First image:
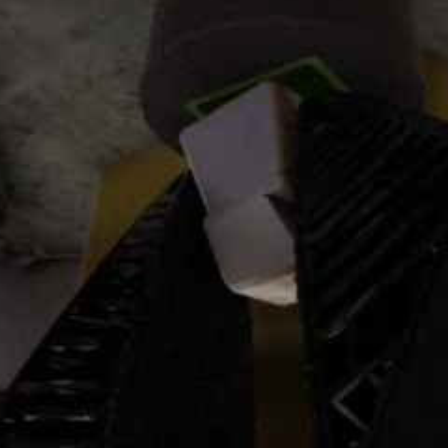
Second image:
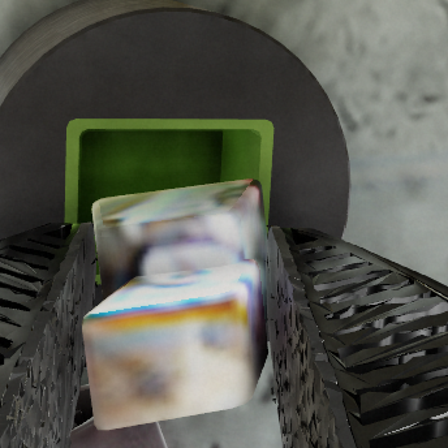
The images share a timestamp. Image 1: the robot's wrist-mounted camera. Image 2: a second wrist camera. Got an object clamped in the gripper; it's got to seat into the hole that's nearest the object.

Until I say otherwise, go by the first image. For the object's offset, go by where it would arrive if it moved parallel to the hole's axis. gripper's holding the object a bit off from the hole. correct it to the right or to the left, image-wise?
to the right
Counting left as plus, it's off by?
4.2 mm
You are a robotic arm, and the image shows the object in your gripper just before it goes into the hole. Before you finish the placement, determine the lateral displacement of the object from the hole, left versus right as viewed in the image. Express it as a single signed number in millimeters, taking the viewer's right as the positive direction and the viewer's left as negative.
-4.2 mm
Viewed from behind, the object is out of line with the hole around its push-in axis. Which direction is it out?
Counterclockwise
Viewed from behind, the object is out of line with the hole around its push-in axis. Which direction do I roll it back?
Clockwise
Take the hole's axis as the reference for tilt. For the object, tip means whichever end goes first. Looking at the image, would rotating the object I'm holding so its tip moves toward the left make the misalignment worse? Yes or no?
Yes
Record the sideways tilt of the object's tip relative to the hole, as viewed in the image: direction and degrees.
Left, 7°
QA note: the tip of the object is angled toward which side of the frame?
Left
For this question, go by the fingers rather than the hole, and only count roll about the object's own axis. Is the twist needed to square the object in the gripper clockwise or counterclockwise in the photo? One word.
clockwise
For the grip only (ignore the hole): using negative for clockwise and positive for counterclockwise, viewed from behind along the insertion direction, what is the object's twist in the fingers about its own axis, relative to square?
7°
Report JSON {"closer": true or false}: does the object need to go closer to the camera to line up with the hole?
{"closer": false}
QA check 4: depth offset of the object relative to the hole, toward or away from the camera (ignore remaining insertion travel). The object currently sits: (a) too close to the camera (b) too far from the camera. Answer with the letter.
a
